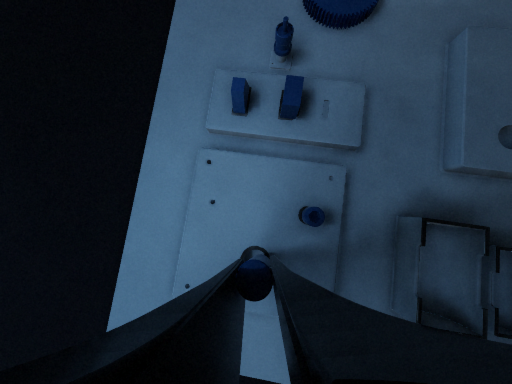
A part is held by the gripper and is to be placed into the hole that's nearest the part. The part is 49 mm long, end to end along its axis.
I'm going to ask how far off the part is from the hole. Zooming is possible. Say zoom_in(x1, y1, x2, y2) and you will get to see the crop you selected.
zoom_in(190, 210, 320, 340)
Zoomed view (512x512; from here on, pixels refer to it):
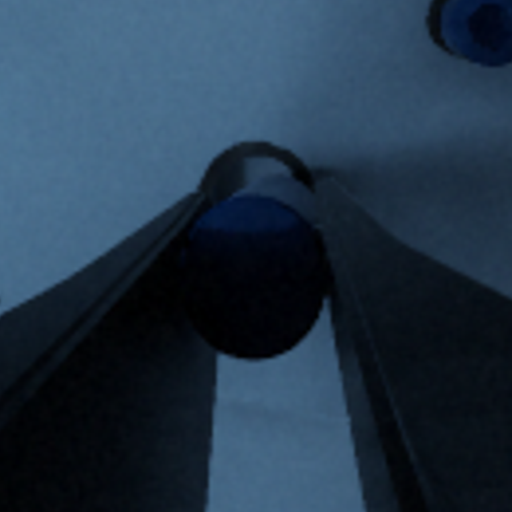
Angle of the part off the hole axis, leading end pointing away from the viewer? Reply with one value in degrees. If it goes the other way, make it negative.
12
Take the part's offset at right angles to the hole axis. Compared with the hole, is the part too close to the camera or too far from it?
Too far
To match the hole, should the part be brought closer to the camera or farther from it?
Closer
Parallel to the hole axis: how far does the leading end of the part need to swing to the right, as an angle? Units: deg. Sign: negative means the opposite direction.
-3
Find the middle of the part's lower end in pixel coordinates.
[277, 222]
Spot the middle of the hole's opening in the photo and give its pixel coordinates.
[257, 205]
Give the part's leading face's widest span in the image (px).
98
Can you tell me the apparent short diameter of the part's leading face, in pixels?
90
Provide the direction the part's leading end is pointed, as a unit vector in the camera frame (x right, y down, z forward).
[0.08, 0.30, 0.95]
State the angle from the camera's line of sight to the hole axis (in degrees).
17
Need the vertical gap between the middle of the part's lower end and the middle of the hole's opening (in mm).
2.2
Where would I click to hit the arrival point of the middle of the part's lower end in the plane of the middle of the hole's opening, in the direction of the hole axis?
[277, 218]
